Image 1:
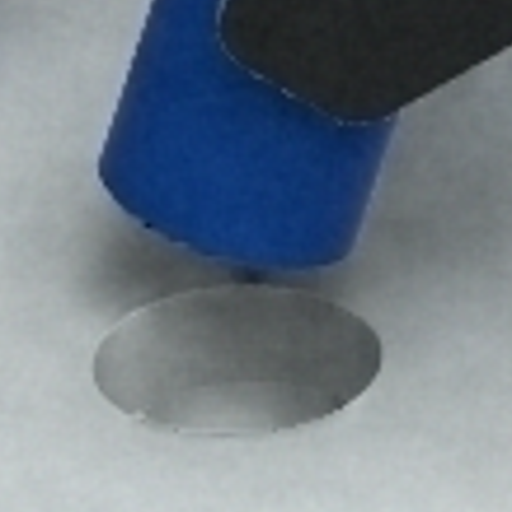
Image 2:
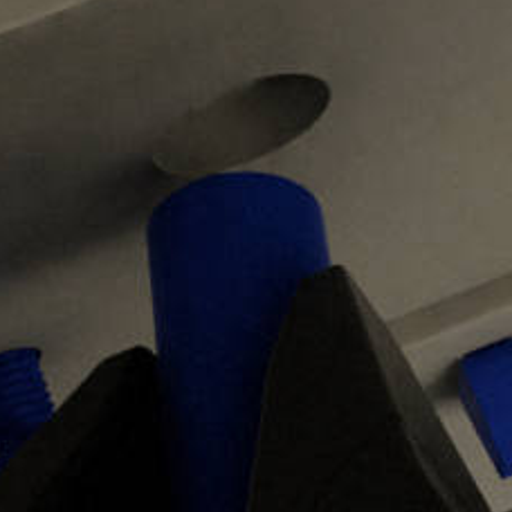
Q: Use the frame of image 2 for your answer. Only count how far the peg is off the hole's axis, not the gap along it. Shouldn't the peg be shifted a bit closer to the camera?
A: Yes
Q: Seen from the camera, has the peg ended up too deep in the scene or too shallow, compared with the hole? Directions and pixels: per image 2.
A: Too deep
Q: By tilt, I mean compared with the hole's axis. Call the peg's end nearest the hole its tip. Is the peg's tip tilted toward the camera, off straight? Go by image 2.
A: No.
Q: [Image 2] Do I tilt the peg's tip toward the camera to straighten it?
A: Yes.
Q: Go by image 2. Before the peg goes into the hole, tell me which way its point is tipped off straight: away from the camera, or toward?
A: Away
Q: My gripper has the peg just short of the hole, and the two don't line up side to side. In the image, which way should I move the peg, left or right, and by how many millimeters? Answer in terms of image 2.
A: Right, 4.1 mm
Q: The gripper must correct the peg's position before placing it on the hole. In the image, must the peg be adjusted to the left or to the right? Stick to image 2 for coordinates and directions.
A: To the right
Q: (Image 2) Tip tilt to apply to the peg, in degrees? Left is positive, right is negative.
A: +11°
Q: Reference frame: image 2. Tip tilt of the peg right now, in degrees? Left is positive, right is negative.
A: -11°
